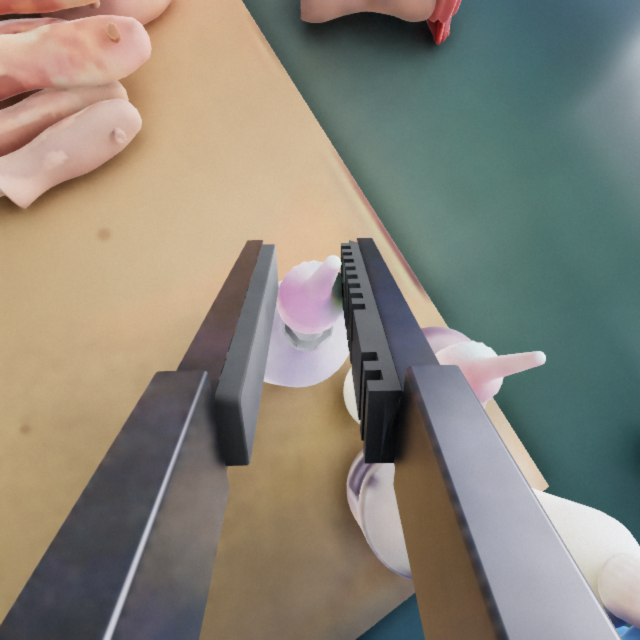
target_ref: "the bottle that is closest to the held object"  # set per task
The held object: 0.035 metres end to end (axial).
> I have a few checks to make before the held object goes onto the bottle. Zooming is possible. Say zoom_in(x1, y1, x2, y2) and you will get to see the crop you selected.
zoom_in(210, 230, 370, 390)
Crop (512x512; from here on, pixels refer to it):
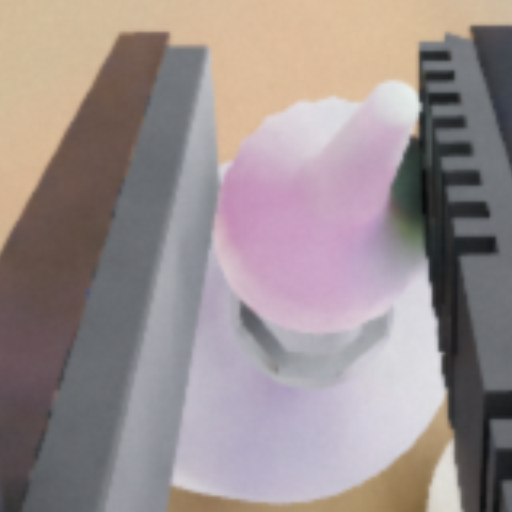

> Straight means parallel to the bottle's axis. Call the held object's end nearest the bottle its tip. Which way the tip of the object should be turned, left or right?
It should be turned to the right.

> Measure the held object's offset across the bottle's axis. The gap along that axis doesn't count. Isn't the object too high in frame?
Yes
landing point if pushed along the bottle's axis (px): (313, 237)
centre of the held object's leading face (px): (315, 231)
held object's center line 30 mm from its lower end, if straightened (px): (359, 128)

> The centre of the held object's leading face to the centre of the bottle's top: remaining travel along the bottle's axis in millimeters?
Unclear from nearly end-on: roughly 0 to 5 mm. A side view would settle it.

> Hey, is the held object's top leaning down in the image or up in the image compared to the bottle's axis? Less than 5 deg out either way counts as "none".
none
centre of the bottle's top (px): (315, 297)

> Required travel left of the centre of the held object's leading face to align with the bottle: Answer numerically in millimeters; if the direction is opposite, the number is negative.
-0.1
